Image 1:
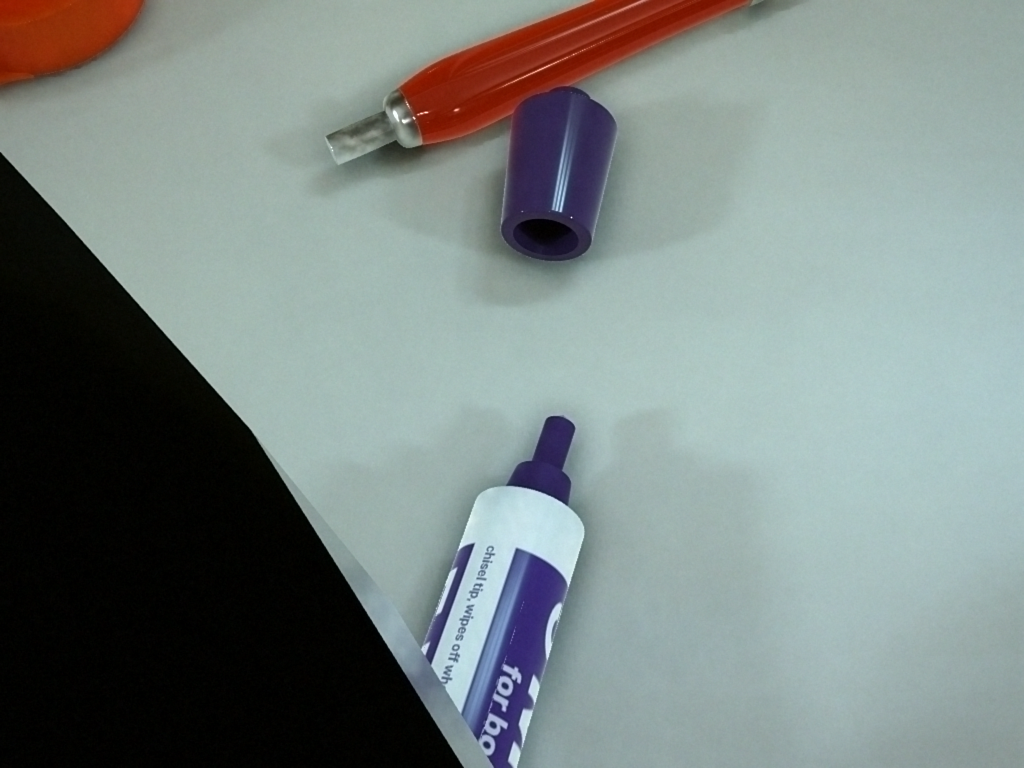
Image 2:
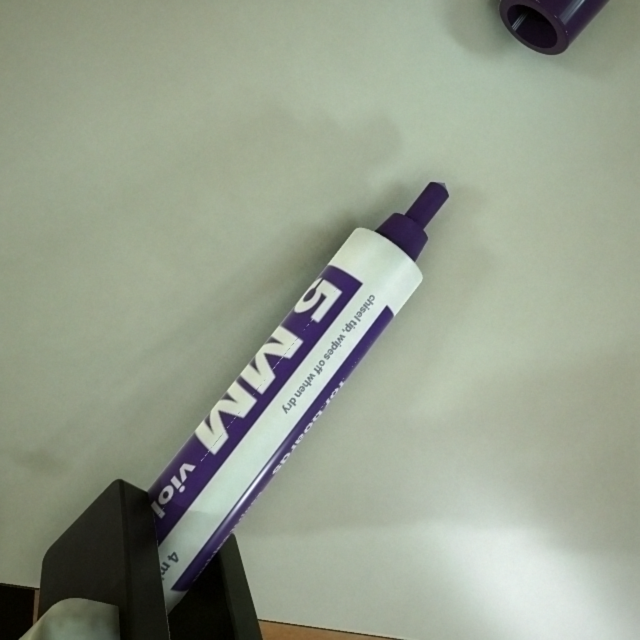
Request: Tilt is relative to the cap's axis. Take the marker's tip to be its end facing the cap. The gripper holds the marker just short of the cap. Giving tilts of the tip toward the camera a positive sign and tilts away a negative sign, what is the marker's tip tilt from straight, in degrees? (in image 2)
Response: -13°

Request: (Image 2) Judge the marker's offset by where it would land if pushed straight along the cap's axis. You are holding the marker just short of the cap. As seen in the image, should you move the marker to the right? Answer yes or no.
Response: No

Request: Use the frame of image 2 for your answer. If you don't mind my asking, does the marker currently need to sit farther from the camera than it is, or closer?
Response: closer
